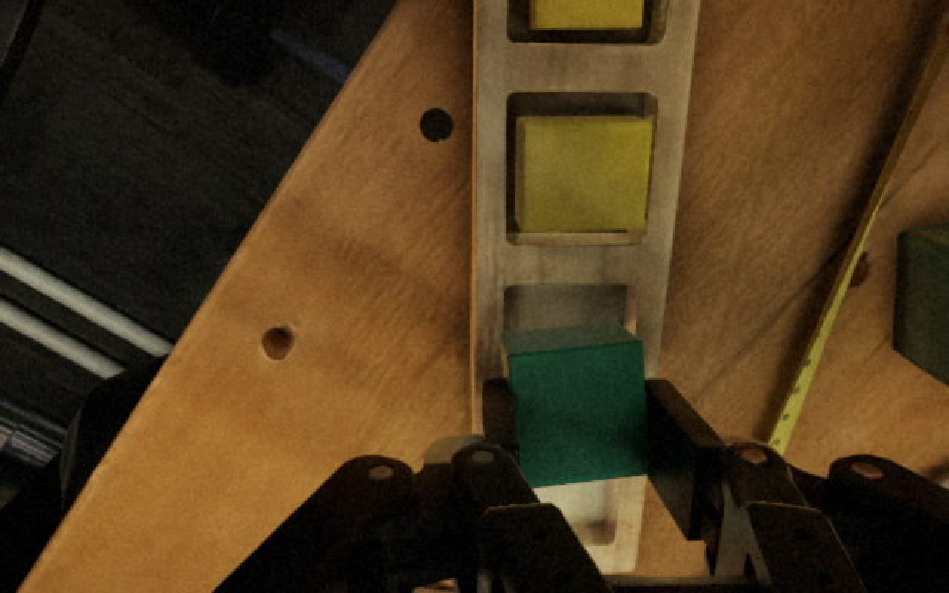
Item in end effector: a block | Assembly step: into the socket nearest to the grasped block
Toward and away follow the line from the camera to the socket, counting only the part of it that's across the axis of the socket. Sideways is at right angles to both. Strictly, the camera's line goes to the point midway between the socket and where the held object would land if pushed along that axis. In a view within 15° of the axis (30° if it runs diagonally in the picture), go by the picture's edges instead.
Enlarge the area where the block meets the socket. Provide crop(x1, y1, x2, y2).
crop(360, 210, 670, 520)
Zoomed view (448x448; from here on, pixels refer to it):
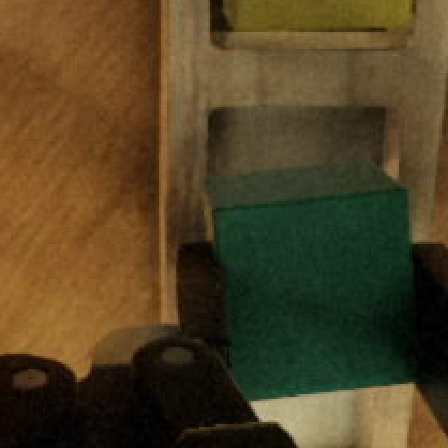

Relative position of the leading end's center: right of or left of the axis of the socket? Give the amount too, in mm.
left, 4.9 mm

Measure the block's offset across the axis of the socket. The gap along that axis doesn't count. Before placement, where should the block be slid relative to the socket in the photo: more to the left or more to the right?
It should be slid more to the right.

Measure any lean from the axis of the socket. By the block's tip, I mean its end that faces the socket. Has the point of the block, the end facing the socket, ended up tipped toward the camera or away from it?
Away from it

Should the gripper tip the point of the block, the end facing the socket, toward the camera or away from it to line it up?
Toward the camera

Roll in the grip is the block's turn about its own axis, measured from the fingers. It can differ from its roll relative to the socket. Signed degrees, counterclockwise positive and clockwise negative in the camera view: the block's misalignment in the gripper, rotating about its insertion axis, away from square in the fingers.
7°

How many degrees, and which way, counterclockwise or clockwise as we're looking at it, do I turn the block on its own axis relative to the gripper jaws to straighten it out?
7 degrees clockwise

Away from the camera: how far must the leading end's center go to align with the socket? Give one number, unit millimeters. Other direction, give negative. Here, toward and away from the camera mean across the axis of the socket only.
-4.4

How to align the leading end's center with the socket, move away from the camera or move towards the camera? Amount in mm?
towards, 4.4 mm

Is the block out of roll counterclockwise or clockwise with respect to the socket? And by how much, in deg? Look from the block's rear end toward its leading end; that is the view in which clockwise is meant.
counterclockwise, 6 deg

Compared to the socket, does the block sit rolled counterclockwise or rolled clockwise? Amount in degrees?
counterclockwise, 6 deg

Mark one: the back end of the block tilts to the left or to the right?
right

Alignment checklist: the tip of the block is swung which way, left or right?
left
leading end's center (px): [293, 254]
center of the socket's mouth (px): [300, 200]
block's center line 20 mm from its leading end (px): [314, 291]
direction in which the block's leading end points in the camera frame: [-0.04, -0.17, 0.98]

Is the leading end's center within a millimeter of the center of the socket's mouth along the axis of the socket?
no
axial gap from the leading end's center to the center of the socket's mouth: 11.2 mm
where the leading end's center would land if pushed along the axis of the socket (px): [284, 227]
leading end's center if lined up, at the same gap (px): [311, 226]
